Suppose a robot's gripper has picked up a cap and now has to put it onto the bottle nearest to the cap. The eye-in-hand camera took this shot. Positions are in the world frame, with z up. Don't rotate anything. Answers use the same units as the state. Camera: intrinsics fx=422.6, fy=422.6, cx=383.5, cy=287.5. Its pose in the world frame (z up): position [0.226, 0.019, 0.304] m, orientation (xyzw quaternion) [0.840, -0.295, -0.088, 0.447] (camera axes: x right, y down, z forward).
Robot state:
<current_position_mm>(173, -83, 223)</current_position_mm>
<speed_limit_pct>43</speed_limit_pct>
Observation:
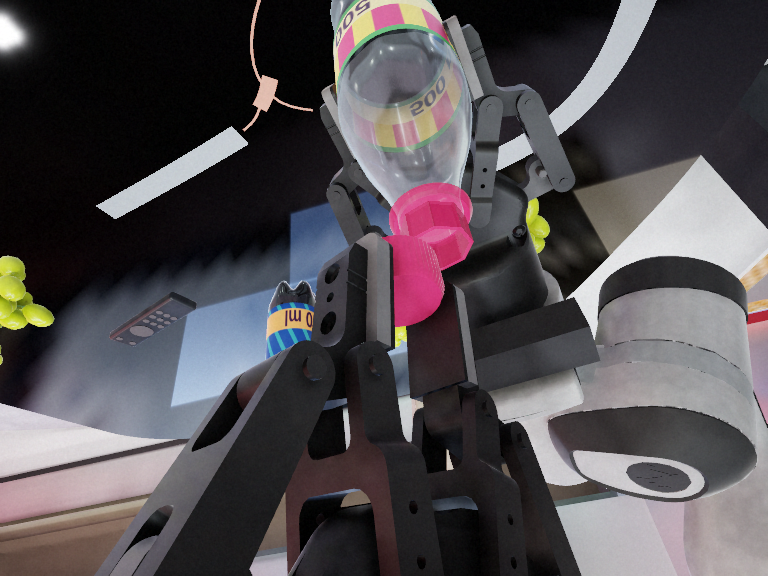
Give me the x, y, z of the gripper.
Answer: (173, -83, 223)
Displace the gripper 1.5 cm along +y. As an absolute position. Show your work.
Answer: Now at (173, -83, 223)
Move by (0, 15, 0)
x: 173 + 0 = 173
y: -83 + 15 = -68
z: 223 + 0 = 223
Answer: (173, -68, 223)
